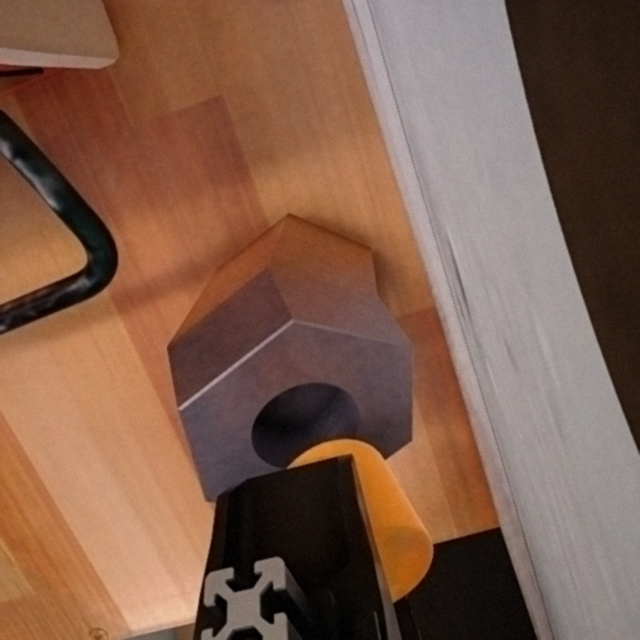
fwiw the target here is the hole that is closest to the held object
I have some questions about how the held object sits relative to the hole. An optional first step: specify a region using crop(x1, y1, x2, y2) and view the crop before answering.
crop(220, 320, 420, 520)
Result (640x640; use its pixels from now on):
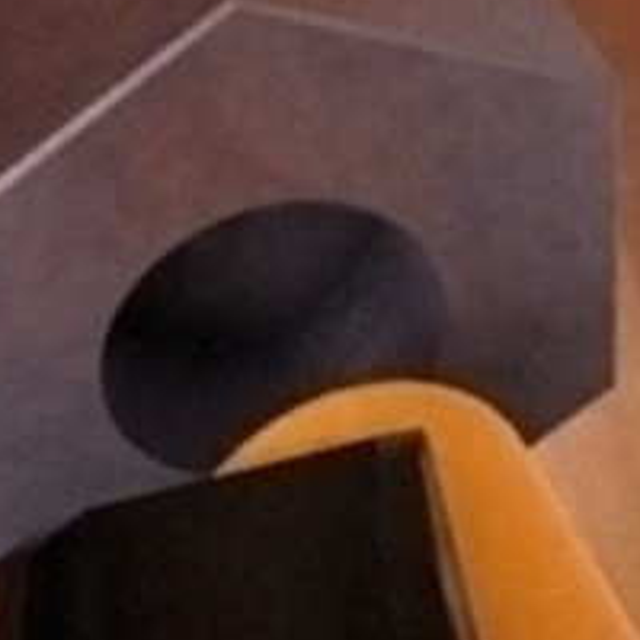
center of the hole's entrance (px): (279, 343)
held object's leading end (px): (352, 516)
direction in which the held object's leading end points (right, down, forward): [-0.34, -0.53, 0.78]
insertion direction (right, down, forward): [-0.30, -0.55, 0.78]
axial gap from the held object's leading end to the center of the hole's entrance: 15.2 mm
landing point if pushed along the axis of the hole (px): (291, 367)
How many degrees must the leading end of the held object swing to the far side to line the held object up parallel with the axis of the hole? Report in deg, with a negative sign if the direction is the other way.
0
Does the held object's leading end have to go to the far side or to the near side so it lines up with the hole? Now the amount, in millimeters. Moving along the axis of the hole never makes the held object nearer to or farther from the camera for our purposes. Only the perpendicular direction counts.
near side, 2.8 mm
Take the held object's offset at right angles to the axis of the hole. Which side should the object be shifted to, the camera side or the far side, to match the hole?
The camera side, 2.8 mm.
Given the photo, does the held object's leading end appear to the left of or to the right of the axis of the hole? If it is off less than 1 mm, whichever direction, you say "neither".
neither
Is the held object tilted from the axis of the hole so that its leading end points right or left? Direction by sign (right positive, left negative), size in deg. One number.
-3
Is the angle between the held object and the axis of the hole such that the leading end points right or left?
left
